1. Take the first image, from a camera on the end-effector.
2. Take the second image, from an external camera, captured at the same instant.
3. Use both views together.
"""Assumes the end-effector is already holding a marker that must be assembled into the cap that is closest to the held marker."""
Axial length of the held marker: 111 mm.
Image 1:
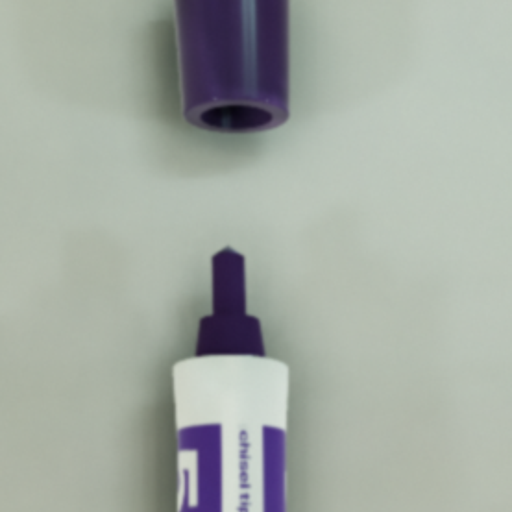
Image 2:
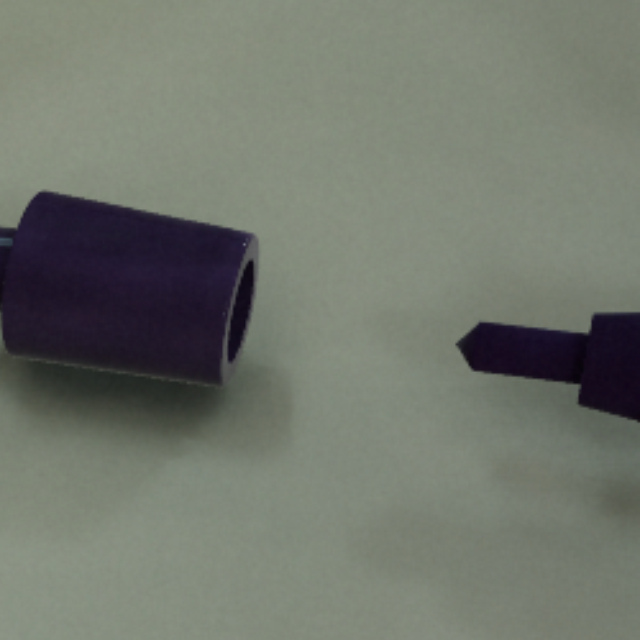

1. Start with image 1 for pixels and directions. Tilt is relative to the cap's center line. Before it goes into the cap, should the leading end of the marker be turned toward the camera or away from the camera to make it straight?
toward

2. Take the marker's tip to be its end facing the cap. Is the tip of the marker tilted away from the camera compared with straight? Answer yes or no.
yes

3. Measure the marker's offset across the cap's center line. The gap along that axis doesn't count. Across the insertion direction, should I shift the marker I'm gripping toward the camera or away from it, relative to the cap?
I should shift it away from the camera.

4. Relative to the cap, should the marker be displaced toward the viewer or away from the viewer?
Away from the viewer

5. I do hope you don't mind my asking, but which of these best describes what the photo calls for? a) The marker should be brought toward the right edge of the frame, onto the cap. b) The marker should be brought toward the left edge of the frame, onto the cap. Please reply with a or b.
a
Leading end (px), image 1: (227,245)
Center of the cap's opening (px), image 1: (236,117)
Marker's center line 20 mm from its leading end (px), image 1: (230,372)
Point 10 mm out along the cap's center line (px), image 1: (238,176)
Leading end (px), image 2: (455,343)
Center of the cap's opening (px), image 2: (241,311)
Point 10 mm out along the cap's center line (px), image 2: (336,328)
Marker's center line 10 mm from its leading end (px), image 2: (563,356)
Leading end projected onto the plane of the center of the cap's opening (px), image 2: (237,305)
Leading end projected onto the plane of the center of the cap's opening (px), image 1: (224,112)
